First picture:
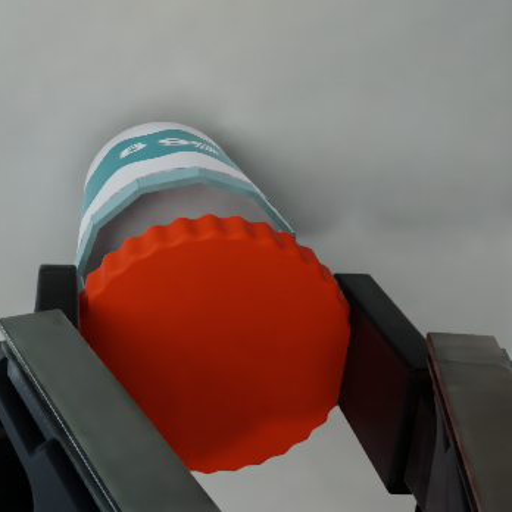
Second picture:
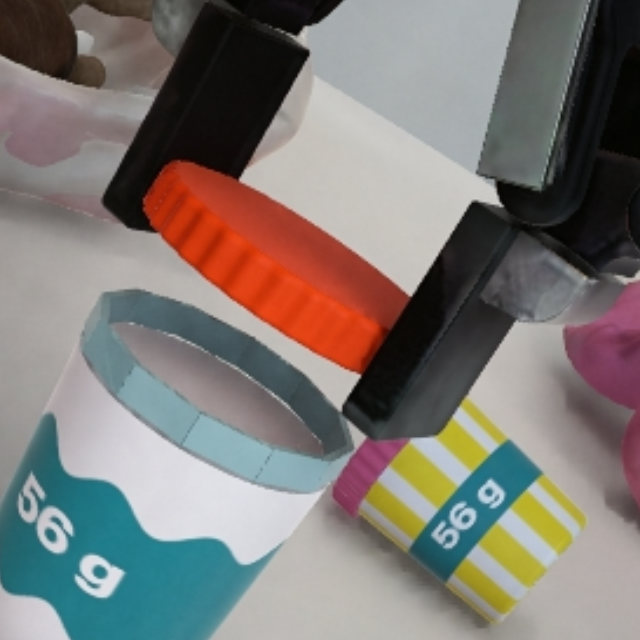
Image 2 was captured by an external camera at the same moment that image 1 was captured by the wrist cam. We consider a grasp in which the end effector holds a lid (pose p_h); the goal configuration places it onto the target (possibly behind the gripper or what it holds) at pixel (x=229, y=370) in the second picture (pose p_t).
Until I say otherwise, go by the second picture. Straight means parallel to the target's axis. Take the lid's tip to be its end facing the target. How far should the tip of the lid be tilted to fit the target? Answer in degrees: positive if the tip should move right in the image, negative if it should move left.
+2°
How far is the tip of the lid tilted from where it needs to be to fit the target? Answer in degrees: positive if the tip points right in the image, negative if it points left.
-2°
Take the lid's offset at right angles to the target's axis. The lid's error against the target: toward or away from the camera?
Away
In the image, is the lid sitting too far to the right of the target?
Yes
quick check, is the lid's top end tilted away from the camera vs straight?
yes
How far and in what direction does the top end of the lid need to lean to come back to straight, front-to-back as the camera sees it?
3° toward the camera
